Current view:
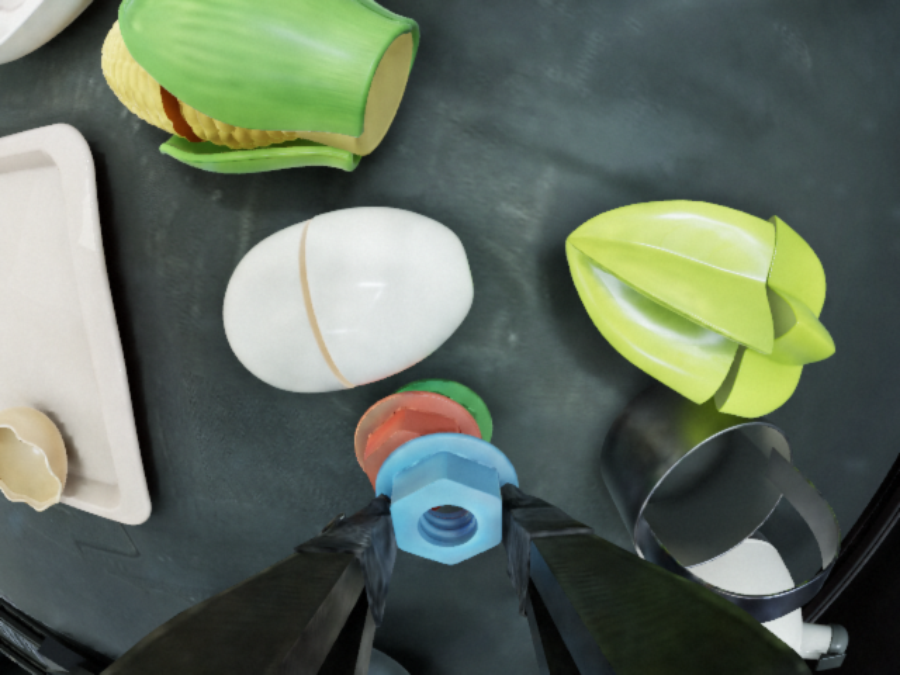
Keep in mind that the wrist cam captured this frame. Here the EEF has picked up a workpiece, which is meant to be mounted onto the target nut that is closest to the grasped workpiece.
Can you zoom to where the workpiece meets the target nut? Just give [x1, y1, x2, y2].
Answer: [270, 320, 570, 620]
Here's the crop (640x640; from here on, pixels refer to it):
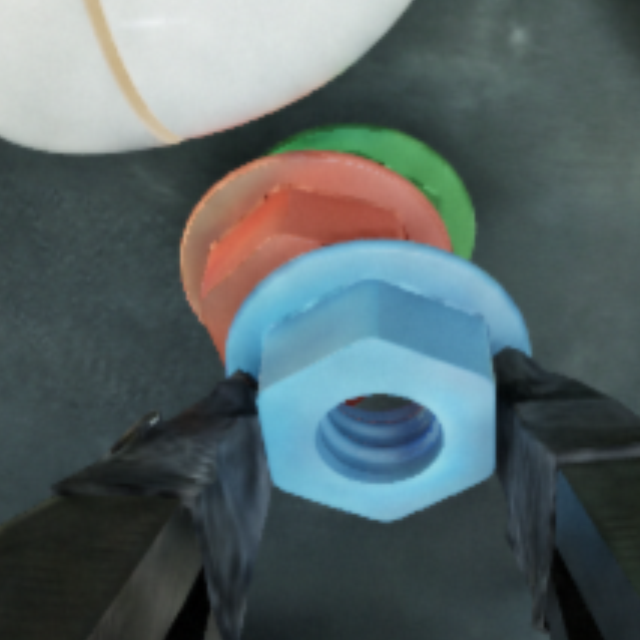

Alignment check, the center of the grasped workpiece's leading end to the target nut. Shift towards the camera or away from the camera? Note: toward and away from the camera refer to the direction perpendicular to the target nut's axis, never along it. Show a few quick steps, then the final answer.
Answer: Leading end at (378, 361), target nut at (313, 331)
Gap along the axis ≈ 2.6 mm
Pushed straight on, it lands at (377, 347)
Its miss has a component of 14.6 px away from the camera
Scale that way ≈ 6.68 px/mm
Offset = 14.6 / 6.68 = 2.2 mm
Final answer: Towards
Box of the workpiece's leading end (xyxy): [226, 235, 529, 465]
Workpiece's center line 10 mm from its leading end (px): (379, 420)
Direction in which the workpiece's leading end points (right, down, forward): [-0.02, -0.33, 0.94]
